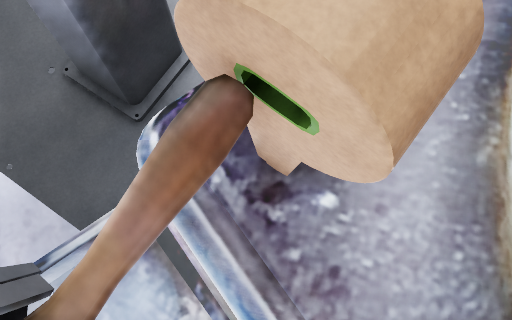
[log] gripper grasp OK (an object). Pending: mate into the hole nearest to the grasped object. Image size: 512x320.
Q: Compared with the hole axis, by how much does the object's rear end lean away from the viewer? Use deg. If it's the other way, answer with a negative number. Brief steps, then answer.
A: If it were straight, the object would be seen about 71° from end-on
It's seen about 86° from end-on
Its rear end leans 86 - 71 = 15° away from the viewer, so its leading end points toward the viewer
=> +15

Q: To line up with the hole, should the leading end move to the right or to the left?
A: Right
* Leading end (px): (241, 82)
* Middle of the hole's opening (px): (275, 100)
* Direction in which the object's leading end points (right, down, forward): [0.60, -0.80, -0.04]
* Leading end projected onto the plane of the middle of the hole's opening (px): (245, 76)
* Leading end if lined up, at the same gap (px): (271, 105)
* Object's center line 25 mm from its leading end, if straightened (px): (186, 146)
